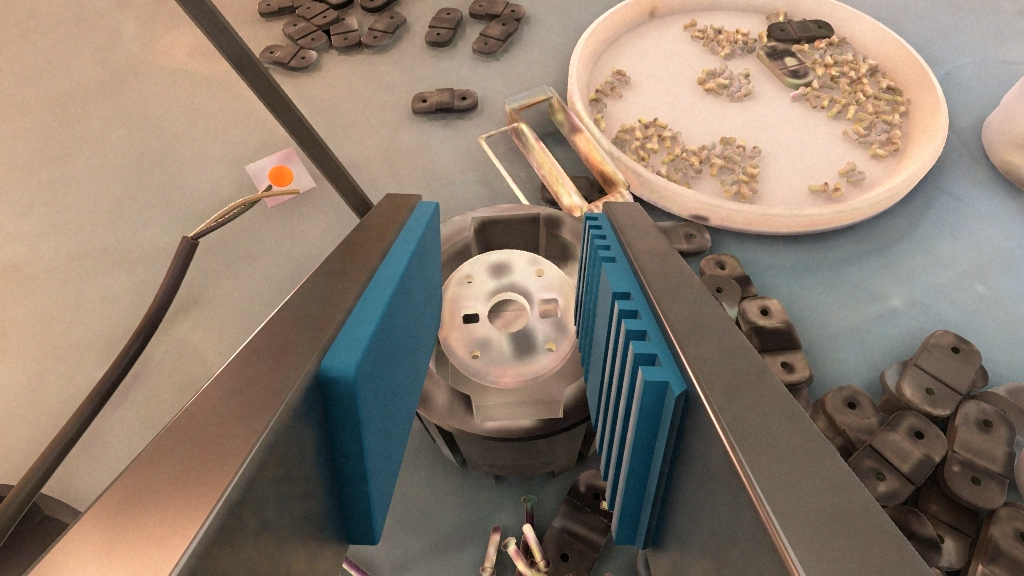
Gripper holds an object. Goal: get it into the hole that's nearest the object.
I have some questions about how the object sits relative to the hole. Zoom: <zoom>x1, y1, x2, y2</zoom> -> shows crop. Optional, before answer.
<zoom>270, 146, 700, 576</zoom>
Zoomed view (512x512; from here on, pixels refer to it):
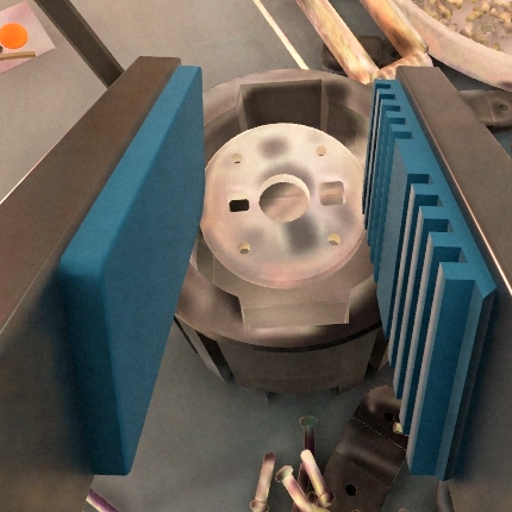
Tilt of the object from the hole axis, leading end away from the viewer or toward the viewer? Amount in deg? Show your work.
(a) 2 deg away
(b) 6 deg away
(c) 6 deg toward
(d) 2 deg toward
Leading end at [283, 204]
10 mm back along its center line: [284, 176]
If it were straight, that would be at [280, 170]
The difference has a component of 6.3 px toward the viewer
At about 6.28 px/mm, that's 6.3 / 6.28 = 1.0 mm
Its tail end leans asin(1.0 / 10) = 6° that way, so its leading end points away from the viewer
Answer: b
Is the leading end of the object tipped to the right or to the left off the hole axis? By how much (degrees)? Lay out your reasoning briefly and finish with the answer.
Leading end at [283, 204]
10 mm back along its center line: [284, 176]
If it were straight, that would be at [280, 170]
The difference has a component of 3.3 px to the right
At about 7.33 px/mm, that's 3.3 / 7.33 = 0.5 mm
Its tail end leans asin(0.5 / 10) = 3° that way, so its leading end points to the left
Answer: Left, 3 deg
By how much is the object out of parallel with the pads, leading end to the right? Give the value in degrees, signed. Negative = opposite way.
0
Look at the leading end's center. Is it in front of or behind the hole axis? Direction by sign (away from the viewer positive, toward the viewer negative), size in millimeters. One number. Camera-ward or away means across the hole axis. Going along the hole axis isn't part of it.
-4.0
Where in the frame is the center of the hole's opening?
[287, 189]
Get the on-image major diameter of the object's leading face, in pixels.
170 px
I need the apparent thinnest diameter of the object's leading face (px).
157 px
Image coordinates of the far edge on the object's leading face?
[277, 130]
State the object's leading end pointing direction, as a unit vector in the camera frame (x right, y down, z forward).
[-0.01, 0.44, 0.90]
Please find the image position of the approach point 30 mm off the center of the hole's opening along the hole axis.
[277, 62]
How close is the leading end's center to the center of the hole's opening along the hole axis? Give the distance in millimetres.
2.5 mm
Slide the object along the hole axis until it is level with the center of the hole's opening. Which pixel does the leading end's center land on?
[284, 212]
